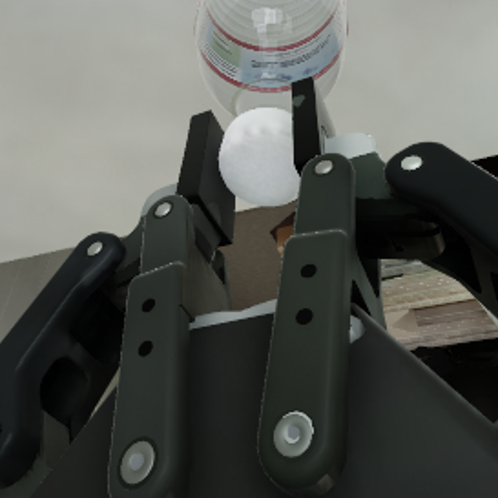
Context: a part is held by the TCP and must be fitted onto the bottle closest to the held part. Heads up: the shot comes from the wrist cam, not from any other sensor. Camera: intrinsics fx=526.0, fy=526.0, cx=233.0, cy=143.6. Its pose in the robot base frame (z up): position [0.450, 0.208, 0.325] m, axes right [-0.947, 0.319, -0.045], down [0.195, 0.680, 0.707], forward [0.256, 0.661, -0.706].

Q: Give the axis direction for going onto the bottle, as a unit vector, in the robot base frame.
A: [0.00, 0.00, -1.00]
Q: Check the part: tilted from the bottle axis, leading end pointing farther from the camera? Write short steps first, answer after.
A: If it were straight, the part would be seen about 46° from end-on
It's seen about 28° from end-on
Its rear end leans 46 - 28 = 18° closer to the camera, so its leading end points farther from the camera
So: Yes
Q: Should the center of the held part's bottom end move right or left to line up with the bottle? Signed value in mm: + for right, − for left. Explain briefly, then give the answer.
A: Leading end at (268, 149), bottle at (269, 128)
Gap along the axis ≈ 19.3 mm
Pushed straight on, it lands at (268, 108)
Its miss has a component of 0.4 px left
Scale that way ≈ 2.99 px/mm
Offset = 0.4 / 2.99 = 0.1 mm
So: 0.1
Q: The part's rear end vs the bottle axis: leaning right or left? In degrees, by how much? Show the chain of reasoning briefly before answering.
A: Leading end at (268, 149)
10 mm back along its center line: (266, 166)
If it were straight, that would be at (269, 174)
The difference has a component of 3.0 px left
At about 3.48 px/mm, that's 3.0 / 3.48 = 0.9 mm
Its rear end leans asin(0.9 / 10) = 5° that way, so its leading end points right
So: 5° left
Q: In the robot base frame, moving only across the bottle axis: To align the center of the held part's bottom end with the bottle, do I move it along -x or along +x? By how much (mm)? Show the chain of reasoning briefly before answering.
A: Move right ≈ 0.1 mm, along [-0.96, 0.27, 0.00]
Move farther from the camera ≈ 9.2 mm, along [0.27, 0.96, 0.00]
x: 0.1 × -0.96 + 9.2 × 0.27 = 2.4 mm
So: 2.4 mm +x
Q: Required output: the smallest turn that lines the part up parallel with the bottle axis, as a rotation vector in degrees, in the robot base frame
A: [-18, 0, 0]
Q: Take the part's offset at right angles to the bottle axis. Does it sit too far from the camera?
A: No.
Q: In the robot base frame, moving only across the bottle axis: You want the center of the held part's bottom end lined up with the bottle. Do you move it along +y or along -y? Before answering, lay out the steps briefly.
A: Move right ≈ 0.1 mm, along [-0.96, 0.27, 0.00]
Move farther from the camera ≈ 9.2 mm, along [0.27, 0.96, 0.00]
y: 0.1 × 0.27 + 9.2 × 0.96 = 8.9 mm
So: +y
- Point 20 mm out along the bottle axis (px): (269, 172)
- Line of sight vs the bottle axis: 43°
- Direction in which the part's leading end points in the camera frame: [0.14, -0.46, 0.88]
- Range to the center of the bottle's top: 18.0 cm
